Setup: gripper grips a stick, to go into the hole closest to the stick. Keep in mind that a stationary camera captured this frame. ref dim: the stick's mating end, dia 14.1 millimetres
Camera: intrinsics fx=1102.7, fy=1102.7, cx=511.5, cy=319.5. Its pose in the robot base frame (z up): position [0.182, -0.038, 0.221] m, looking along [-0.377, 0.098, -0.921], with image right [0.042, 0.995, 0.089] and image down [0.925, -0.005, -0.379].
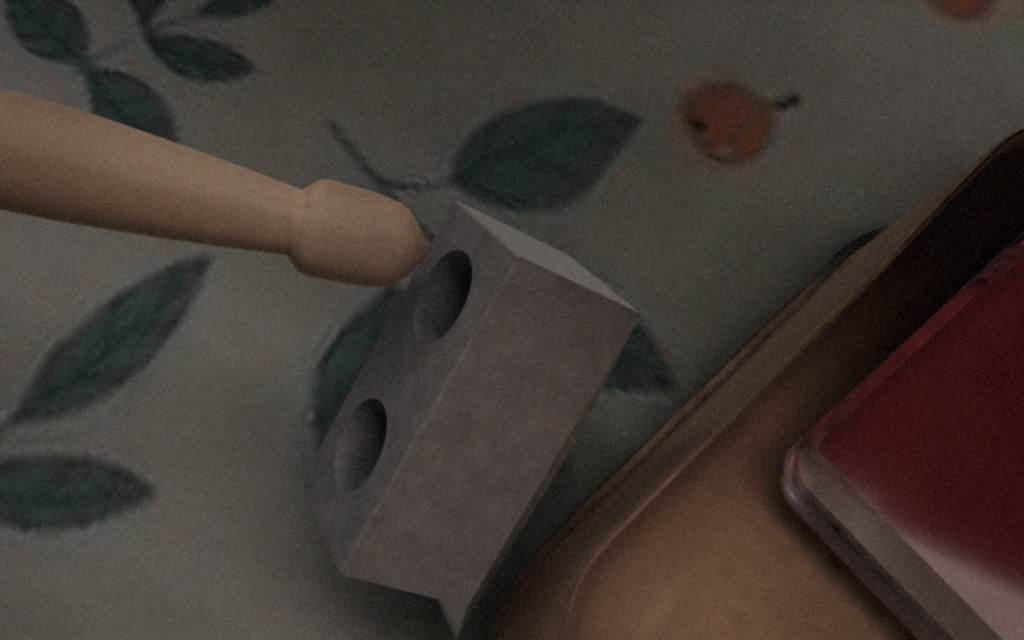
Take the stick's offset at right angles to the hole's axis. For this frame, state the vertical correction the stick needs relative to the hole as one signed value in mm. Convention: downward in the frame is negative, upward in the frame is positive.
-4.7 mm
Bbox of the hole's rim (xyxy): [413, 250, 472, 343]
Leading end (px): [424, 253]
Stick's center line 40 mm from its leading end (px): [141, 181]
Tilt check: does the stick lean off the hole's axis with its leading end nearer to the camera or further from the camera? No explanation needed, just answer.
Nearer
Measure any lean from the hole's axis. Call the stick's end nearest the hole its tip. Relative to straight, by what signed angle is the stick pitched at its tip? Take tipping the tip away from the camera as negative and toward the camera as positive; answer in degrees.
+13.4°
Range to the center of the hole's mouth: 16.4 cm
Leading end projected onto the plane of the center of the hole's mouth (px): [455, 267]
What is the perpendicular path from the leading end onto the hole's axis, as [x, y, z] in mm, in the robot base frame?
[3.7, -2.1, -2.2]
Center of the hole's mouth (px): [441, 296]
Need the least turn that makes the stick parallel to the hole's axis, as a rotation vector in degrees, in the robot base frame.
[-16, 2, -2]
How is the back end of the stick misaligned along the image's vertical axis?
Tilted down
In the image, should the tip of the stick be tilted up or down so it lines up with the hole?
down
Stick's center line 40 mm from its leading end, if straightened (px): [163, 135]
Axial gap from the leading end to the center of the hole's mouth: 5.6 mm
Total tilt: 16.5 degrees
